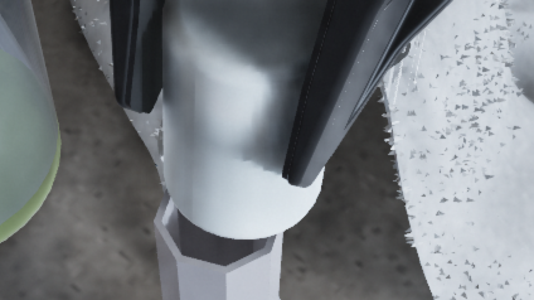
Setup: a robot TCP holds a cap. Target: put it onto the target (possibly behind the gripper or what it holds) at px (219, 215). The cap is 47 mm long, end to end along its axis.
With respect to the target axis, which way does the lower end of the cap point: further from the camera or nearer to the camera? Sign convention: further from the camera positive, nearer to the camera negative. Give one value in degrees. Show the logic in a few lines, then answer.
If it were straight, the cap would be seen about 32° from end-on
It's seen about 36° from end-on
Its rear end leans 36 - 32 = 4° further from the camera, so its lower end points nearer to the camera
Final answer: -4

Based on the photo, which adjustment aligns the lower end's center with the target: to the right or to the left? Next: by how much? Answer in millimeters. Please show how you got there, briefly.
Lower end at (242,178), target at (219,215)
Gap along the axis ≈ 2.5 mm
Pushed straight on, it lands at (242,185)
Its miss has a component of 23.4 px to the right
Scale that way ≈ 5.26 px/mm
Offset = 23.4 / 5.26 = 4.4 mm
Final answer: Left, 4.4 mm

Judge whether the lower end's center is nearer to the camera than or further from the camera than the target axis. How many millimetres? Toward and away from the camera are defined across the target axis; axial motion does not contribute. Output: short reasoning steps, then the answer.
Lower end at (242,178), target at (219,215)
Gap along the axis ≈ 2.5 mm
Pushed straight on, it lands at (242,185)
Its miss has a component of 30.2 px further from the camera
Scale that way ≈ 4.52 px/mm
Offset = 30.2 / 4.52 = 6.7 mm
Final answer: Further, 6.7 mm

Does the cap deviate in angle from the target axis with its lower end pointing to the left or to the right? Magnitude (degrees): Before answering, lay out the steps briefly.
Lower end at (242,178)
30 mm back along its center line: (251,75)
If it were straight, that would be at (243,85)
The difference has a component of 7.6 px to the right
At about 5.91 px/mm, that's 7.6 / 5.91 = 1.3 mm
Its rear end leans asin(1.3 / 30) = 2° that way, so its lower end points to the left
Final answer: Left, 2°

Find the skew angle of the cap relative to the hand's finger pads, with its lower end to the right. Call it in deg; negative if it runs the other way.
0
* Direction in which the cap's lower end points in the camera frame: [-0.09, 0.55, 0.83]
